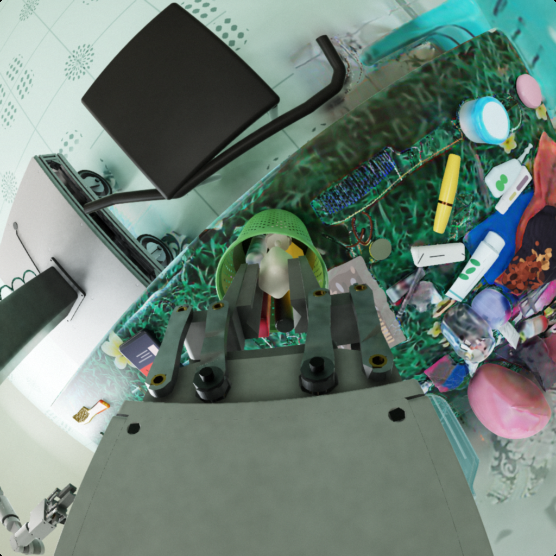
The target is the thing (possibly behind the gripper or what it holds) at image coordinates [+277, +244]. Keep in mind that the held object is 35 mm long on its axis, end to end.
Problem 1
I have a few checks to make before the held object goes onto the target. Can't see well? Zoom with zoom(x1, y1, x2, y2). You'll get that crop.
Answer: zoom(220, 210, 320, 310)
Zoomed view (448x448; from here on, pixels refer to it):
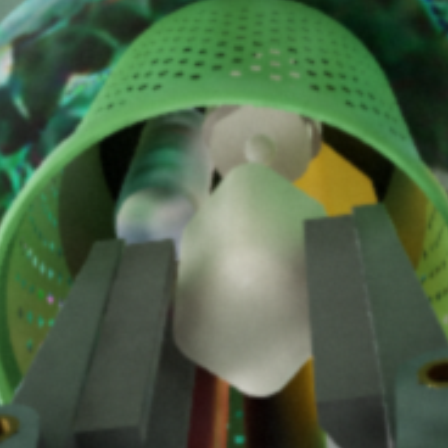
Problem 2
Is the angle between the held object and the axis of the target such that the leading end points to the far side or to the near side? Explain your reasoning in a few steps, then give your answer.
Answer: Leading end at [254, 230]
30 mm back along its center line: [253, 317]
If it were straight, that would be at [251, 304]
The difference has a component of 14.0 px to the far side
At about 6.15 px/mm, that's 14.0 / 6.15 = 2.3 mm
Its back end leans asin(2.3 / 30) = 4° that way, so its leading end points to the near side
So: near side
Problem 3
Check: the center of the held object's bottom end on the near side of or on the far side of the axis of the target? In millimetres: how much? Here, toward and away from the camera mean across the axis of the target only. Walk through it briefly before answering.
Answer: Leading end at [254, 230], target at [260, 156]
Gap along the axis ≈ 36.5 mm
Pushed straight on, it lands at [257, 164]
Its miss has a component of 8.4 px to the far side
Scale that way ≈ 4.81 px/mm
Offset = 8.4 / 4.81 = 1.7 mm
So: 1.7 mm to the far side
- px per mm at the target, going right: 5.1
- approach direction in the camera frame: [0.01, -0.42, 0.91]
